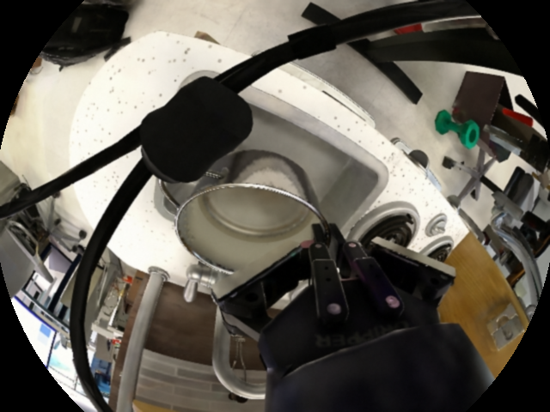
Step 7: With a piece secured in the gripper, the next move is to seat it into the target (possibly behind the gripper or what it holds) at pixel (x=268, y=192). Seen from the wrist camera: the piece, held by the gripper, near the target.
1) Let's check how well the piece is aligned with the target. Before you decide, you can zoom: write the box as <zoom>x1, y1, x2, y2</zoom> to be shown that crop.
<zoom>120, 0, 460, 340</zoom>
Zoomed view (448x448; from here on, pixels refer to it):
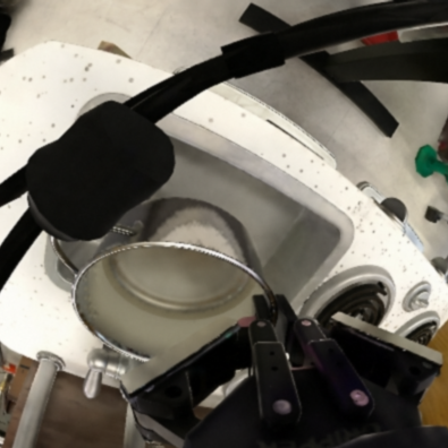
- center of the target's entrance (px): x=195, y=254
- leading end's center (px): x=180, y=259
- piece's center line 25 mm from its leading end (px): x=177, y=282
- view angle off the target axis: 32°
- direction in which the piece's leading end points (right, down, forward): [0.03, -0.69, 0.72]
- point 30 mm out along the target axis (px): x=195, y=275
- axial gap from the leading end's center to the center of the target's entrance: 12.4 mm
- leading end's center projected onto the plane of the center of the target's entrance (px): x=181, y=251
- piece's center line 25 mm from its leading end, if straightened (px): x=179, y=278

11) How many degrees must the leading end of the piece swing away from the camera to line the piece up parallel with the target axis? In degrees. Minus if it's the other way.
+9

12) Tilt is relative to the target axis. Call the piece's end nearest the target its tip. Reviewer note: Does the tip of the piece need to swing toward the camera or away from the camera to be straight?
The tip needs to swing 9° away from the camera.

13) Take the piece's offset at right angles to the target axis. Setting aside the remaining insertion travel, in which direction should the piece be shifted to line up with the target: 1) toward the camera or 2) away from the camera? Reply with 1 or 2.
2

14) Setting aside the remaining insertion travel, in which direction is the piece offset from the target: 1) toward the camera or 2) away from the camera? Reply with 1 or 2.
1

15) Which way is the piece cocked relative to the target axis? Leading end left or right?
right

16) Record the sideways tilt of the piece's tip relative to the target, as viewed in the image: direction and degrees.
Right, 4°

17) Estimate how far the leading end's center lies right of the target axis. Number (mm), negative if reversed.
-11.4

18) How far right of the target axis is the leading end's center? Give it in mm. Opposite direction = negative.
-11.4
